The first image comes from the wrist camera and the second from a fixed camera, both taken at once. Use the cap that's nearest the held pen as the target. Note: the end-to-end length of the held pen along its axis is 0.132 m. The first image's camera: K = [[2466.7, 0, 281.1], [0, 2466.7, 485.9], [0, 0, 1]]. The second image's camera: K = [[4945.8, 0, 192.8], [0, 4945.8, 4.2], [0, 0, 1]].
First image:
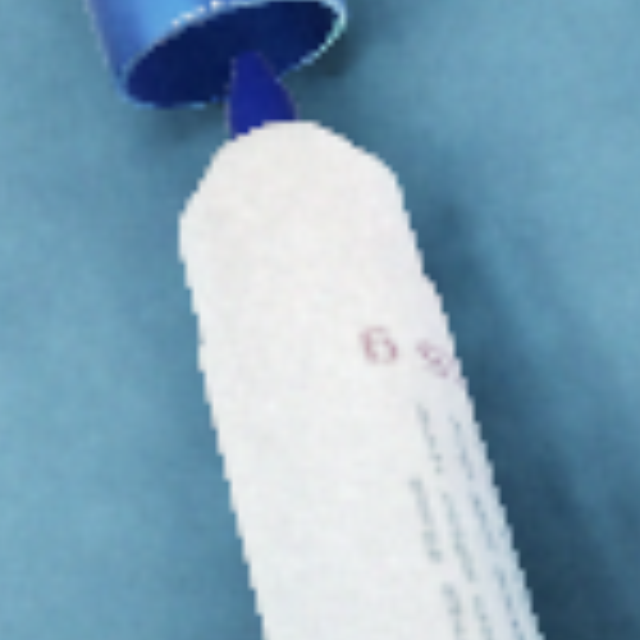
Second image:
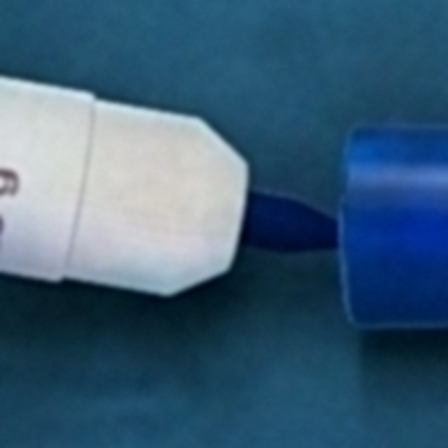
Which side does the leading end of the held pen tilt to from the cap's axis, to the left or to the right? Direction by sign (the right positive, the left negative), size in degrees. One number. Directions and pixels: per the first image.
4

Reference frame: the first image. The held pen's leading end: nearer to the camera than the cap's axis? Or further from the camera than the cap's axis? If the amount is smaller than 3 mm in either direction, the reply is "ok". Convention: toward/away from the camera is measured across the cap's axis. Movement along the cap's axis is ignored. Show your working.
The first image: leading end at (247, 62), cap at (232, 53)
The second image: leading end at (342, 235), cap at (354, 226)
Let g be the gap along the axis, d the offset away from the first image's camera, and s the offset to the right in the first image
s ≈ 0.7 mm
In the first image it looks 0.8 mm out along the axis: 0.94 g + 0.35 d = 0.8
In the second image it looks 0.9 mm out along the axis: 0.99 g - 0.13 d + 0.05 s = 0.9
Solving: g = 0.9 mm, d = 0.0 mm
Final answer: ok

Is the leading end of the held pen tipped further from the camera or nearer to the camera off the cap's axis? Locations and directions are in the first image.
further

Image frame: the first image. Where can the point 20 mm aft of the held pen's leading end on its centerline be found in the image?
(319, 329)

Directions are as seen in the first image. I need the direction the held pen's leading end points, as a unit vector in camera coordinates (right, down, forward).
[-0.21, -0.85, 0.49]

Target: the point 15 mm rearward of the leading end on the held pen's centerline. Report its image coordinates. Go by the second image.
(144, 200)

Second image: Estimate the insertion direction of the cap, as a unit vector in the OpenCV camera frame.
[0.98, -0.01, -0.18]

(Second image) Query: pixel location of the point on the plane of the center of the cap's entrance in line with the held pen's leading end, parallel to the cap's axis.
(353, 235)

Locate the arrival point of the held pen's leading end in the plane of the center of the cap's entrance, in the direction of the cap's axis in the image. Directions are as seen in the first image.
(243, 49)
